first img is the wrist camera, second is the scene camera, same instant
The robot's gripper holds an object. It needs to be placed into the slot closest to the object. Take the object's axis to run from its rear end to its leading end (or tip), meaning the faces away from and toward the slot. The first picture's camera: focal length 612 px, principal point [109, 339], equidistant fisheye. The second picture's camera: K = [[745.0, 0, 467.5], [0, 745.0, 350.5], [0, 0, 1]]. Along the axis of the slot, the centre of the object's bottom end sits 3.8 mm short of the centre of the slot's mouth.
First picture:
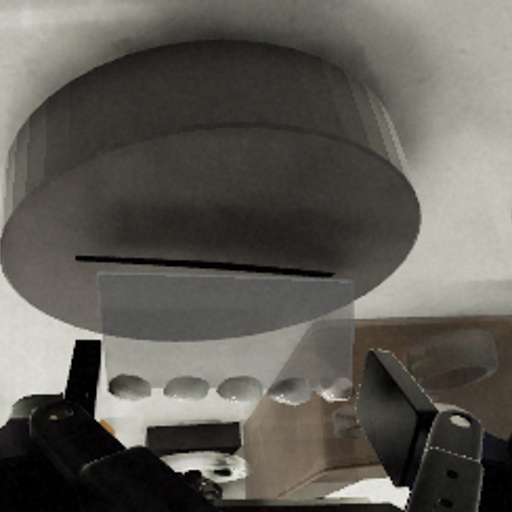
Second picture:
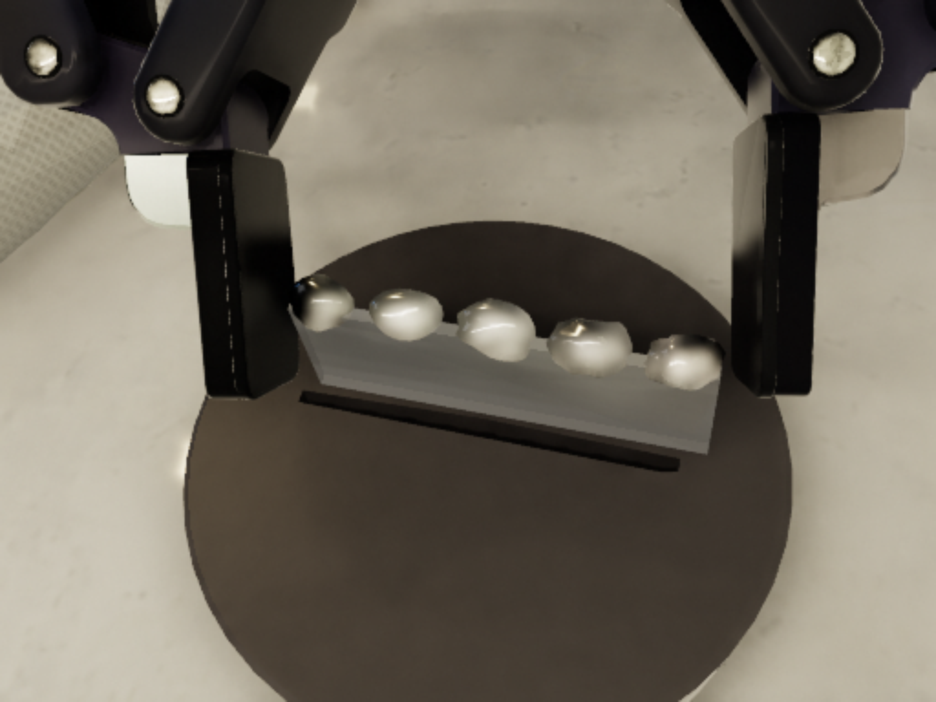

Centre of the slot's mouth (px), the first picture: [213, 265]
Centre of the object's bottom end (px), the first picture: [234, 275]
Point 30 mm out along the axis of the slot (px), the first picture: [224, 368]
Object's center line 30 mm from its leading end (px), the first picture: [242, 383]
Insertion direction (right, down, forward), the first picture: [-0.03, -0.93, 0.37]
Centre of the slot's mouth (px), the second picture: [480, 427]
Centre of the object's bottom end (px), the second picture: [507, 413]
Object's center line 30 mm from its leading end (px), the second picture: [501, 338]
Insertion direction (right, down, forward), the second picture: [0.06, 0.59, 0.80]
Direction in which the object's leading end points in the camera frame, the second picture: [0.08, 0.47, 0.88]
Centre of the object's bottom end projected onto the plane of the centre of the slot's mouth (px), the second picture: [507, 423]
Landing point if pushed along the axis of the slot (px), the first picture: [232, 263]
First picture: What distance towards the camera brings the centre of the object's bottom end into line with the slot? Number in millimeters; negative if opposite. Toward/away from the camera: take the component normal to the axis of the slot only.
-0.1
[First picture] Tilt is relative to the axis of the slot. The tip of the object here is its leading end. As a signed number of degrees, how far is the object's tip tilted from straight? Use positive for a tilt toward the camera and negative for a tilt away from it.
+8°
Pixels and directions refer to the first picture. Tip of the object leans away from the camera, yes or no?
No
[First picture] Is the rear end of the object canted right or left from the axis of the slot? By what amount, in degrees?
Left, 2°
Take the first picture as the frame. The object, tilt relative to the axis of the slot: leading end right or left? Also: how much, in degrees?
Right, 2°
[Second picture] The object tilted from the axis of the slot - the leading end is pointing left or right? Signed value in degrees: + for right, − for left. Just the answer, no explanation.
+1
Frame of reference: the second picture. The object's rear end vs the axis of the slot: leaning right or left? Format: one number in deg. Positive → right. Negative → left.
-1
